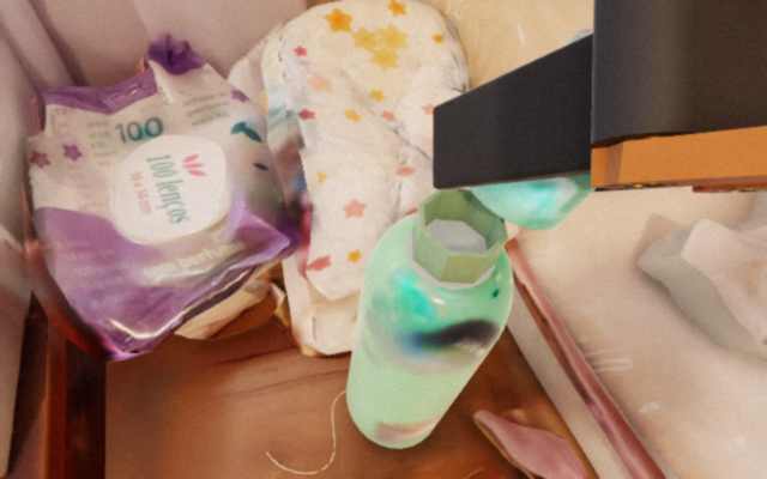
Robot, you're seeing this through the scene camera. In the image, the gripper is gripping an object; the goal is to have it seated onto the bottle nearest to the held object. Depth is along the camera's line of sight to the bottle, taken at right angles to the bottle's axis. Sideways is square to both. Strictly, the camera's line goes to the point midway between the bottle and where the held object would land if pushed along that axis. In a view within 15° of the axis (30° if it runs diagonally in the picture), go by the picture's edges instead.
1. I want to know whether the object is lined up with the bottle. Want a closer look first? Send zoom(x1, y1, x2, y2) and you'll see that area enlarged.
zoom(360, 110, 600, 350)
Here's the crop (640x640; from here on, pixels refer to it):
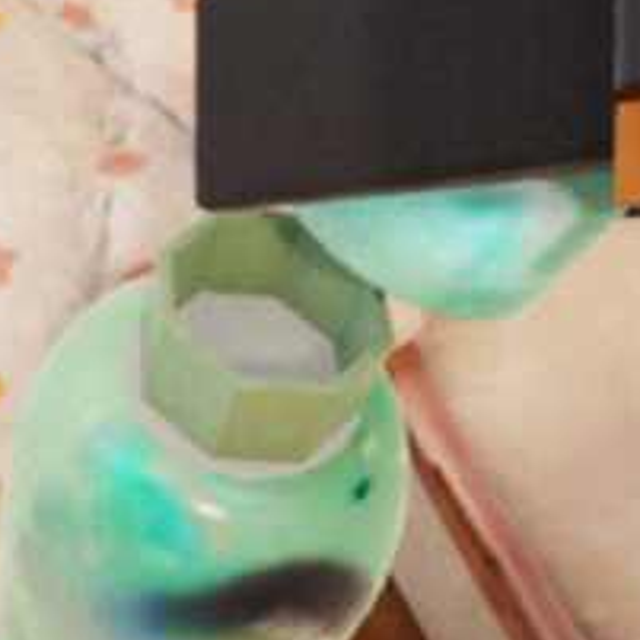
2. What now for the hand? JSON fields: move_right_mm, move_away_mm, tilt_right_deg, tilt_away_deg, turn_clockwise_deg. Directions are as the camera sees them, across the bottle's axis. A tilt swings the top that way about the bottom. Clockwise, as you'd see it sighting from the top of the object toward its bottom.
{"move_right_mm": -8.9, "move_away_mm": -6.4, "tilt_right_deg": -11, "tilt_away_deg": -9, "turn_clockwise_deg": 0}
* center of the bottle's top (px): (274, 294)
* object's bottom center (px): (407, 199)
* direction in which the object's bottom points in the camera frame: [-0.35, 0.61, 0.71]
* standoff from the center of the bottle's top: 0.015 m
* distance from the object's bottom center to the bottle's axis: 0.011 m
